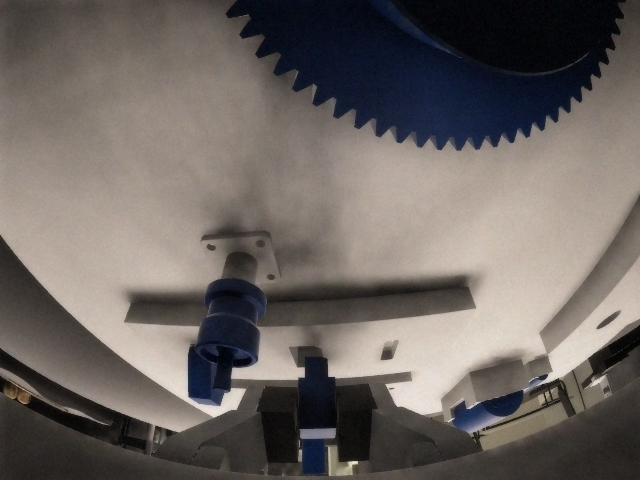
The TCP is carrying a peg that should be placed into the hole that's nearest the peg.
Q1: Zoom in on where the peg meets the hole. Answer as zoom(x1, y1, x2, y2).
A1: zoom(230, 330, 370, 470)
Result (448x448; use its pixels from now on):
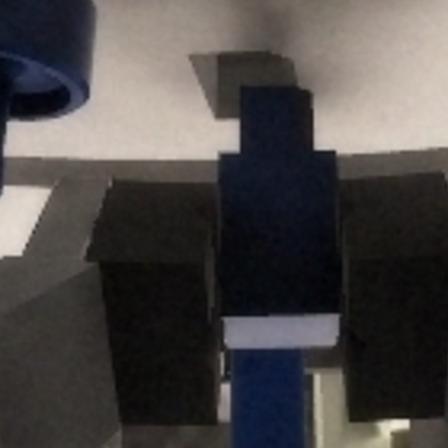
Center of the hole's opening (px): (249, 89)
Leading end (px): (276, 114)
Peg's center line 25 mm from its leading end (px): (281, 330)
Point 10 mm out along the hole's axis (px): (249, 173)
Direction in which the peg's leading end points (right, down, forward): [-0.02, -0.68, 0.73]
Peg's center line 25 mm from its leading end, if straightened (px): (279, 331)
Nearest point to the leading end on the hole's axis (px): (249, 105)
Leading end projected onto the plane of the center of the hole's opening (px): (276, 98)
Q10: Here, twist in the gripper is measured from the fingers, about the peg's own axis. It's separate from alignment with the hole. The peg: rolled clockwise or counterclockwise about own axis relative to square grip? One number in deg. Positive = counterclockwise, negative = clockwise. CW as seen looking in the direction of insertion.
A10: -1
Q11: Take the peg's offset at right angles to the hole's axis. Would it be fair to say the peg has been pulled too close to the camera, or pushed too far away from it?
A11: pushed
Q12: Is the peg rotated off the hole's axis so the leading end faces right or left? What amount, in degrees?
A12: 0°
